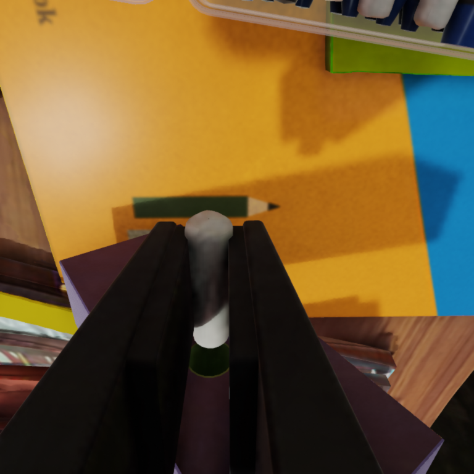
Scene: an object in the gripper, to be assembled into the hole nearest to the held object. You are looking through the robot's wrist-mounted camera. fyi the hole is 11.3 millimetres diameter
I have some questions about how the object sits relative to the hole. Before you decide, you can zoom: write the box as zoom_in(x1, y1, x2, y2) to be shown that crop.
zoom_in(90, 190, 360, 460)
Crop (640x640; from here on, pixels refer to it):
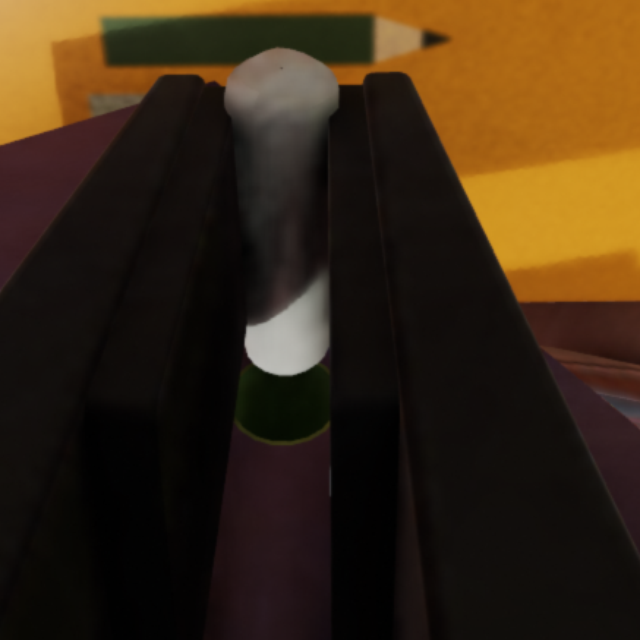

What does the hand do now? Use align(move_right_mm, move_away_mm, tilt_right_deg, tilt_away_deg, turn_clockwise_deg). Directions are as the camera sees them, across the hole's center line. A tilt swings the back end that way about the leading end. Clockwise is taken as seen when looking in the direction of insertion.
align(-0.3, 3.4, 0, 1, 0)
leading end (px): (287, 351)
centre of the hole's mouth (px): (284, 397)
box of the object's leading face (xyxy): [245, 320, 329, 384]
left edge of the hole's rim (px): (231, 398)
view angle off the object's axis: 42 degrees
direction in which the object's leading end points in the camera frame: [-0.03, 0.85, 0.53]
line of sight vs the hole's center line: 41 degrees
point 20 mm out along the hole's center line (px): (283, 253)
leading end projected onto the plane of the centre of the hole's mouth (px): (288, 422)
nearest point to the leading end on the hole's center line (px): (284, 326)
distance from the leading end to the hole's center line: 3.4 mm
